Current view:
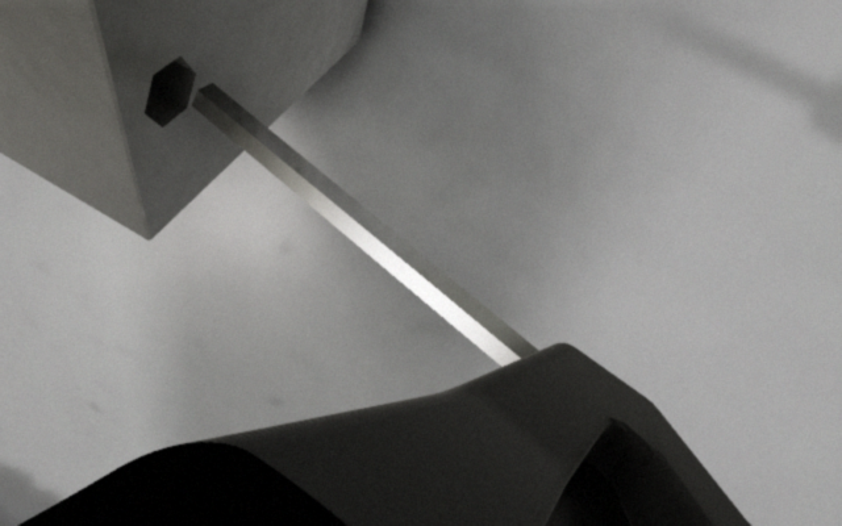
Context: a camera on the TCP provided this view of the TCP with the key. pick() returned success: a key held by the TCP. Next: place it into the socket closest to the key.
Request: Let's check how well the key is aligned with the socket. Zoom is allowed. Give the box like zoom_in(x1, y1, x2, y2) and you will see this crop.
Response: zoom_in(80, 0, 390, 310)
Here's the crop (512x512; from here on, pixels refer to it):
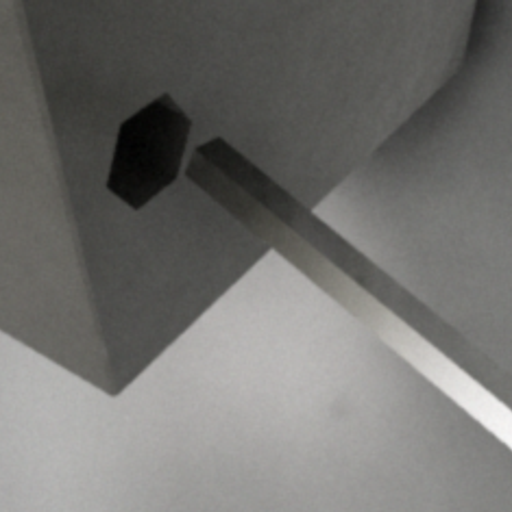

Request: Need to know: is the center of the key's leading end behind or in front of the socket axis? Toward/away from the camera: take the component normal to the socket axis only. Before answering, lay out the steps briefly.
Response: Leading end at (209, 162), socket at (150, 153)
Gap along the axis ≈ 3.6 mm
Pushed straight in, it lands at (174, 141)
Its miss has a component of 14.9 px away from the viewer
Scale that way ≈ 6.55 px/mm
Offset = 14.9 / 6.55 = 2.3 mm
Answer: Behind

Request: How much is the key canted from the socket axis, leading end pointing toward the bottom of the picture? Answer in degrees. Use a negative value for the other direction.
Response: -8

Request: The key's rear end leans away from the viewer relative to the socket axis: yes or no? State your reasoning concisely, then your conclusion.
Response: If it were straight, the key would be seen about 63° from end-on
It's seen about 53° from end-on
Its rear end leans 63 - 53 = 10° toward the viewer, so its leading end points away from the viewer
Answer: No

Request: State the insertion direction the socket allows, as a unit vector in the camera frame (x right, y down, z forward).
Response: [-0.86, -0.51, 0.02]

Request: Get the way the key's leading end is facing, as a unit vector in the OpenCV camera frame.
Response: [-0.76, -0.63, 0.18]

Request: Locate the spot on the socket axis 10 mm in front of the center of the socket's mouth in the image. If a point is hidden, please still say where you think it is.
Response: (251, 212)

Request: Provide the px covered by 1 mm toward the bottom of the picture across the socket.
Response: 11.8

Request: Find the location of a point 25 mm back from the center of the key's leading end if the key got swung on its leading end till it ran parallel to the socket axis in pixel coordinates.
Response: (456, 306)

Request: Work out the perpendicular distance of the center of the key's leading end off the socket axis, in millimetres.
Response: 2.9 mm
